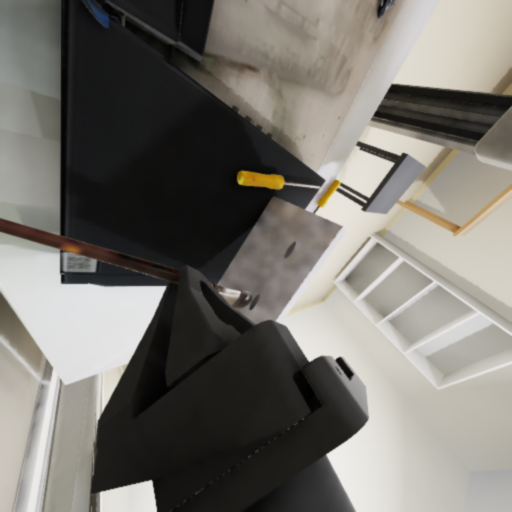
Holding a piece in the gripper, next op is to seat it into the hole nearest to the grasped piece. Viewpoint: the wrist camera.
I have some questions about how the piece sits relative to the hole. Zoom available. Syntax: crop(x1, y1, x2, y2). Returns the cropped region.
crop(190, 250, 290, 350)
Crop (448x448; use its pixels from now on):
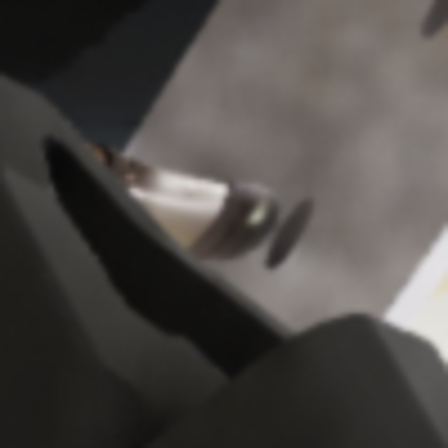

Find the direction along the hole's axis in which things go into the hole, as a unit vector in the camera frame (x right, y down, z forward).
[0.59, 0.25, 0.77]

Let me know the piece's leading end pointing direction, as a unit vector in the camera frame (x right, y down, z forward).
[0.43, 0.37, 0.82]

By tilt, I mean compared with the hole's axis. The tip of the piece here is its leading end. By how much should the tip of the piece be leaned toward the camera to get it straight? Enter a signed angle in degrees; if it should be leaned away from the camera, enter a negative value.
10°

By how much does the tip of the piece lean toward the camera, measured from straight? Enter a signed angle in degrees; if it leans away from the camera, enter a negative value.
-10°

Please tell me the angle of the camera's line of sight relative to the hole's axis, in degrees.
37°

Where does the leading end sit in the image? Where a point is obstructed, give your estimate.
[269, 235]

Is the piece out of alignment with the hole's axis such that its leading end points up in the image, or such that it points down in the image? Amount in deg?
down, 6°

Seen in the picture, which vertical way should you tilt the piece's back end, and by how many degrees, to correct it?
Down, 6°

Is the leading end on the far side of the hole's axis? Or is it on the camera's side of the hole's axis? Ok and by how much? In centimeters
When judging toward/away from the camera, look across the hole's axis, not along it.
camera's side, 0.19 cm

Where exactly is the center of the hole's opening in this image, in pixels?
[289, 234]

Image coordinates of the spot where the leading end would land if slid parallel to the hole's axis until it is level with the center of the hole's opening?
[294, 237]
